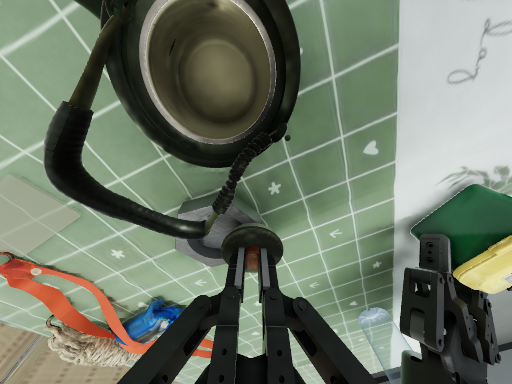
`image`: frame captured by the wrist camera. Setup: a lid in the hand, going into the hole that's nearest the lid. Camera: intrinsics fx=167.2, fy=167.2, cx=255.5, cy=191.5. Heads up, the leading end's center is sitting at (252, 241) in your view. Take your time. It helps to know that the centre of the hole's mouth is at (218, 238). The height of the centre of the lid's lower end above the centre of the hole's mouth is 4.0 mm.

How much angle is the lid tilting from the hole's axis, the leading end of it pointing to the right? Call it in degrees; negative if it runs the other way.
5

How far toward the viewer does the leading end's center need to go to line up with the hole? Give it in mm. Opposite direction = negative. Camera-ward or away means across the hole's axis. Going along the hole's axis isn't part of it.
1

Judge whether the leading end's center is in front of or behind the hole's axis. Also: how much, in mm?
behind, 1 mm

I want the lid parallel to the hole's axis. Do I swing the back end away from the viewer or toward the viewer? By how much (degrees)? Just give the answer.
away, 1 degree
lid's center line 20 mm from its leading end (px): (252, 257)
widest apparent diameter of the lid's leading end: 49 px
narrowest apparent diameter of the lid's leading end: 36 px
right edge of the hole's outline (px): (248, 238)
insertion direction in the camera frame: [-0.10, -0.50, 0.86]
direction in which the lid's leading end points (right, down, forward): [-0.01, -0.48, 0.88]
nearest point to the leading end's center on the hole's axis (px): (217, 241)
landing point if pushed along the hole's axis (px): (252, 238)
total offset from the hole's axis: 34 mm
